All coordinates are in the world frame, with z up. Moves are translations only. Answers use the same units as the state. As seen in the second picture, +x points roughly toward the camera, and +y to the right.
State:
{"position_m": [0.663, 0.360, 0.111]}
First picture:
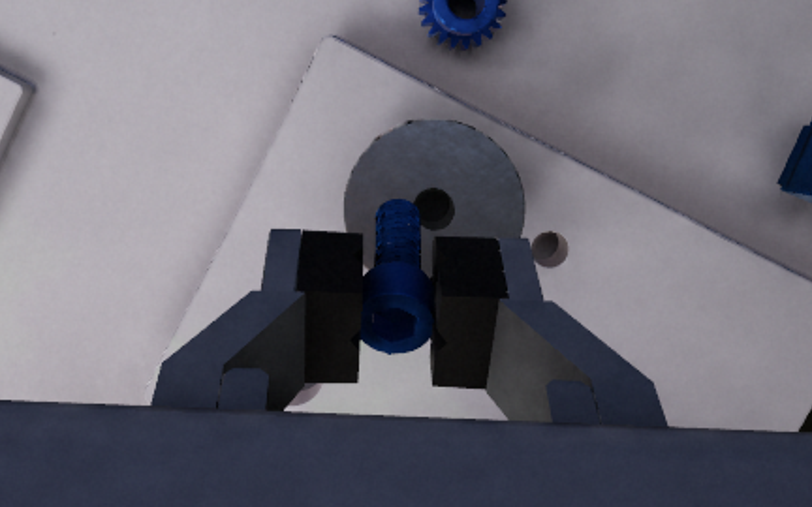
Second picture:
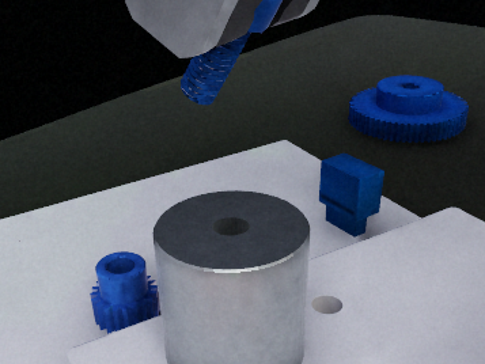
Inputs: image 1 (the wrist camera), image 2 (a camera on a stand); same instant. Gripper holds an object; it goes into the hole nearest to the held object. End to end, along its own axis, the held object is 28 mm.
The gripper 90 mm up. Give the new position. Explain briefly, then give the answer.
Now at [0.663, 0.360, 0.111]
Move by [0.000, 0.000, 0.090]
x: 0.663 + 0.000 = 0.663
y: 0.360 + 0.000 = 0.360
z: 0.111 + 0.090 = 0.201
Answer: [0.663, 0.360, 0.201]

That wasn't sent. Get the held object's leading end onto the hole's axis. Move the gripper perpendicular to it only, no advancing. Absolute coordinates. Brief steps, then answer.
Now at [0.663, 0.360, 0.111]
Move by [-0.006, 0.006, 0.000]
x: 0.663 - 0.006 = 0.657
y: 0.360 + 0.006 = 0.366
z: 0.111 + 0.000 = 0.111
Answer: [0.657, 0.366, 0.111]
